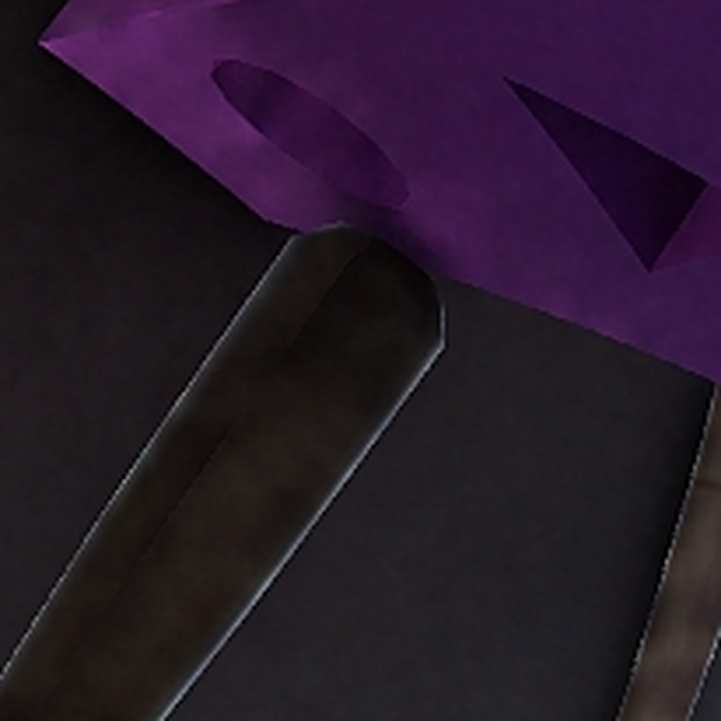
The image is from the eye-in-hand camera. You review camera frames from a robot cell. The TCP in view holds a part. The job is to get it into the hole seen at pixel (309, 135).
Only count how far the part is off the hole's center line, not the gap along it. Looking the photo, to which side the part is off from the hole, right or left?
Right
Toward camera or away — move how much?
19.4 mm toward the camera.
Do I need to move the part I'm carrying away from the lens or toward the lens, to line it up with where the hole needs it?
I need to move it toward the lens.
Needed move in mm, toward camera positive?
19.4 mm
